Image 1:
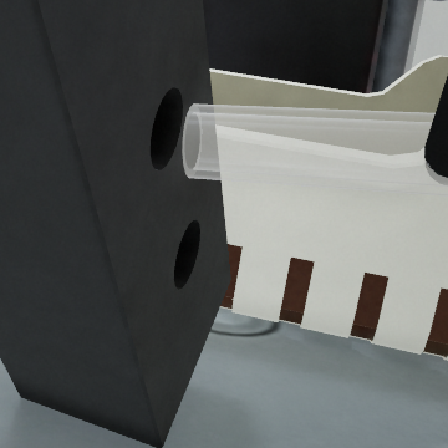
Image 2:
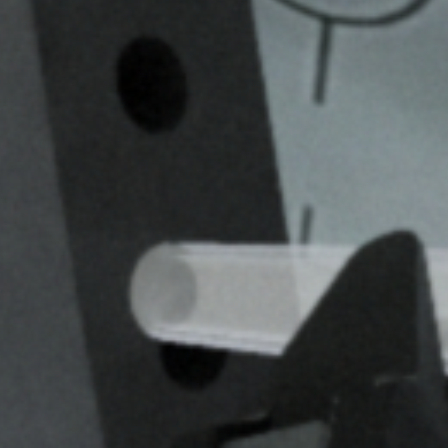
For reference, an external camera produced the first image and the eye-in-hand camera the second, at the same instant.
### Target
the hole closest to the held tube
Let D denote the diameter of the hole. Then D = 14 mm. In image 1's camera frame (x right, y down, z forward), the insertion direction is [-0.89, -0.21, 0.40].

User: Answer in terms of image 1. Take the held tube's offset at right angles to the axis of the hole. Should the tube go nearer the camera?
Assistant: Yes

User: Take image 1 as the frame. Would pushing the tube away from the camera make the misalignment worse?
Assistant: Yes

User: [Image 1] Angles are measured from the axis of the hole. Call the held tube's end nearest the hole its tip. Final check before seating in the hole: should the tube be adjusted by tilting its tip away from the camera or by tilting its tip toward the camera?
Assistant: It should be adjusted by tilting its tip 2° away from the camera.

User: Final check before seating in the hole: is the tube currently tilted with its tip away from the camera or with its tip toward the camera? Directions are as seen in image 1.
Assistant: It is tilted with its tip 2° toward the camera.

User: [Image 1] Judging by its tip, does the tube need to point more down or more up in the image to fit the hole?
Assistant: up

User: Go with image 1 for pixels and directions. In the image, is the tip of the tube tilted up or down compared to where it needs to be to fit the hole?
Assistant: down

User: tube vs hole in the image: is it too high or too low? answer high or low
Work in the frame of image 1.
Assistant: low

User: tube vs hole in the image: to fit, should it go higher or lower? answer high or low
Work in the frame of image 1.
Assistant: high
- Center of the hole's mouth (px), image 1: (167, 129)
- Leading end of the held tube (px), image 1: (192, 141)
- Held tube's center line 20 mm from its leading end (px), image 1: (310, 147)
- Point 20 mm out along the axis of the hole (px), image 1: (286, 154)
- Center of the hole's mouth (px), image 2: (194, 341)
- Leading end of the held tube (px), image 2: (168, 291)
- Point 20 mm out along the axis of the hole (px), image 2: (309, 337)
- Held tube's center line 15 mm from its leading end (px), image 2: (244, 296)
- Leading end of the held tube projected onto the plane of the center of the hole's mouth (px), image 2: (159, 292)
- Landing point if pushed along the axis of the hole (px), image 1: (182, 139)

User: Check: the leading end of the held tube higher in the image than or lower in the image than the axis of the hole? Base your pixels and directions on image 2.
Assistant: Higher

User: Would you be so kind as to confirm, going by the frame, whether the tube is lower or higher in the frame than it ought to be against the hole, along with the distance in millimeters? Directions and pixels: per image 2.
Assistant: Higher, 6.9 mm
